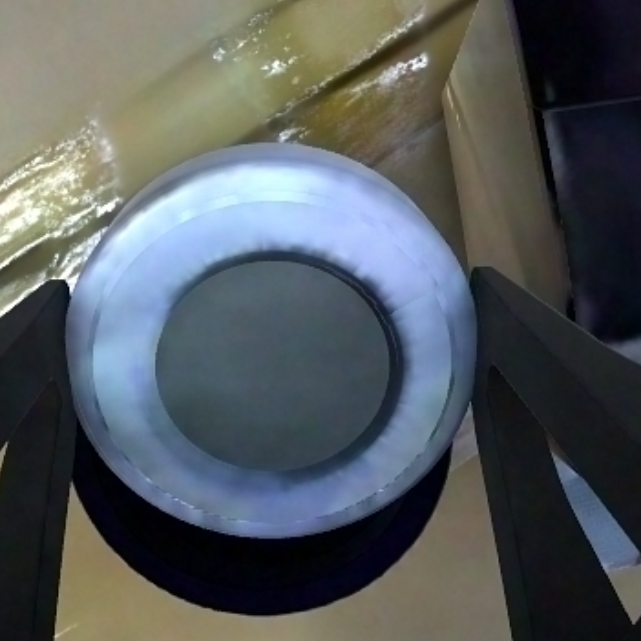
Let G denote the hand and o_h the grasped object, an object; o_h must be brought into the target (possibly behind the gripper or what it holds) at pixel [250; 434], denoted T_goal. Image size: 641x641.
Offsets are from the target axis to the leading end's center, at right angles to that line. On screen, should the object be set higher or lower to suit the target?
lower
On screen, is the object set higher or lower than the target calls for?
higher
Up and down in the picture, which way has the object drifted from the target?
Up
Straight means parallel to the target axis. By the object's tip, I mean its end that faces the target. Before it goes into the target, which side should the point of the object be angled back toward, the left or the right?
It should be angled back toward the right.
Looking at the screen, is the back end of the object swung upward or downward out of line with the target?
downward
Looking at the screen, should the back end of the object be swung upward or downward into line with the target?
upward
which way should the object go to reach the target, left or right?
left
